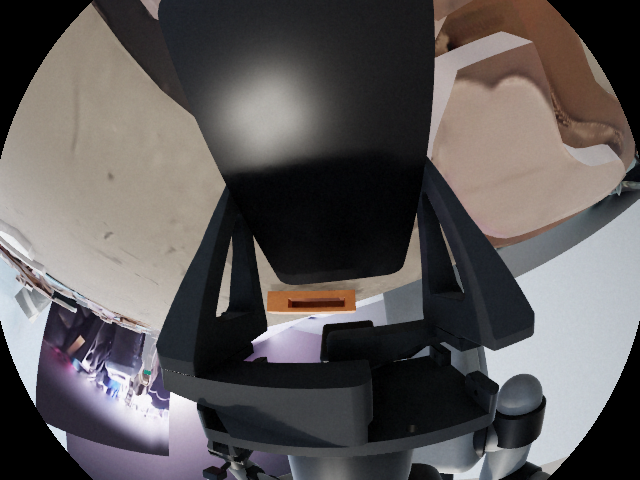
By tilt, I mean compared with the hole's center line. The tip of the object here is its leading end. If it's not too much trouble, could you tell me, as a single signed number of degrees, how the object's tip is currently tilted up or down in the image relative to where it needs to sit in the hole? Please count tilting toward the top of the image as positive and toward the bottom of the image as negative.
-15°
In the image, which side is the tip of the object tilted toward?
Right
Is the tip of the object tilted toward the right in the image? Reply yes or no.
yes
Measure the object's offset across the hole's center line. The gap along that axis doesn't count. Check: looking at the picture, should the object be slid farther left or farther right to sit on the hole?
Farther left
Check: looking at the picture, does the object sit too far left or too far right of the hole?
Too far right
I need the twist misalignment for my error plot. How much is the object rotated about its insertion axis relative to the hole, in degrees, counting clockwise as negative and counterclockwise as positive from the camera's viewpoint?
3°
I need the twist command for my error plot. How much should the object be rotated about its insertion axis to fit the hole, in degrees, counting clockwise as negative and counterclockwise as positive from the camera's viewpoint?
-3°
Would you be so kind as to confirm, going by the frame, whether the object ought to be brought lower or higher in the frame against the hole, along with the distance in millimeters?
Higher, 6 mm
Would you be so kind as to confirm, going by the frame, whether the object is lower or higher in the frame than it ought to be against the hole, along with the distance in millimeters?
Lower, 6 mm
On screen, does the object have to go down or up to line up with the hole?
Up
